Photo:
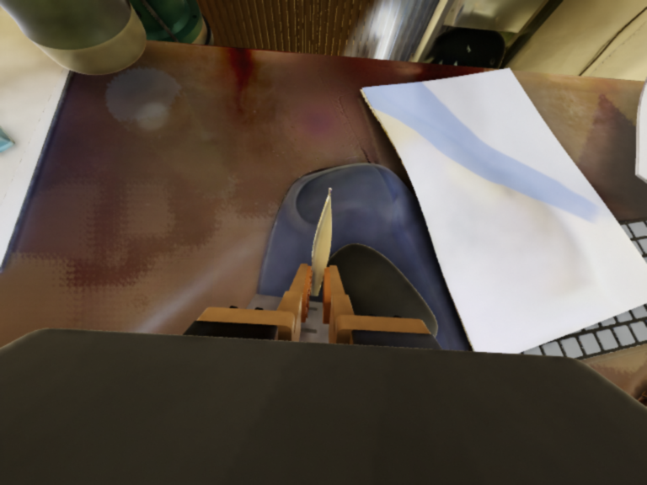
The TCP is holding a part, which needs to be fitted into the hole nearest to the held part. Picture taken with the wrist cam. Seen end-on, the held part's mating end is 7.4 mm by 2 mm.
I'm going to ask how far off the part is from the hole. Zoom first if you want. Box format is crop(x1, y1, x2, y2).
crop(260, 250, 360, 350)
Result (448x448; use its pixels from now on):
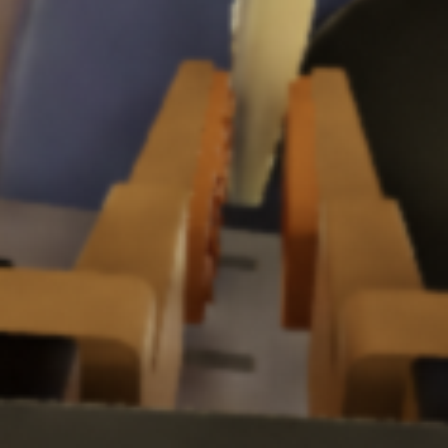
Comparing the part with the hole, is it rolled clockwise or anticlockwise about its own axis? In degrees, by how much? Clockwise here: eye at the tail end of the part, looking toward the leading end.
Unclear from this view: somewhere between 1° clockwise and 31° anticlockwise. I'd look again from closer, or from another side.
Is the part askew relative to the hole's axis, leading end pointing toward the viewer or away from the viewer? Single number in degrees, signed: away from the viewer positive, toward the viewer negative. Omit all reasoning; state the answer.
17
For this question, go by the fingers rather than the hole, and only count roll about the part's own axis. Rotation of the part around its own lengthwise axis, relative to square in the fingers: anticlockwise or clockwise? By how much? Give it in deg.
Unclear from this view: probably between 10° clockwise and 23° anticlockwise. I'd look again from closer, or from another side.
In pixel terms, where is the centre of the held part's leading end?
(244, 201)
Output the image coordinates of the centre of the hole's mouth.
(229, 261)
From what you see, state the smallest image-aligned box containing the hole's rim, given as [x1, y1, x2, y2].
[198, 251, 259, 271]
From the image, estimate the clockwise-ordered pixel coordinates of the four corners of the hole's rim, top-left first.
(200, 251), (259, 259), (259, 271), (198, 263)
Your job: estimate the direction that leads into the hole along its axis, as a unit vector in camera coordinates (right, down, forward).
[-0.15, 0.96, 0.22]
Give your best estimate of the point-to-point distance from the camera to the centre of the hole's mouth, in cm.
14.0 cm
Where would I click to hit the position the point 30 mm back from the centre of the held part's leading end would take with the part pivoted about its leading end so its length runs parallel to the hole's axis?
(275, 1)
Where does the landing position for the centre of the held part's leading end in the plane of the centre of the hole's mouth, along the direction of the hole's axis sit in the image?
(235, 261)
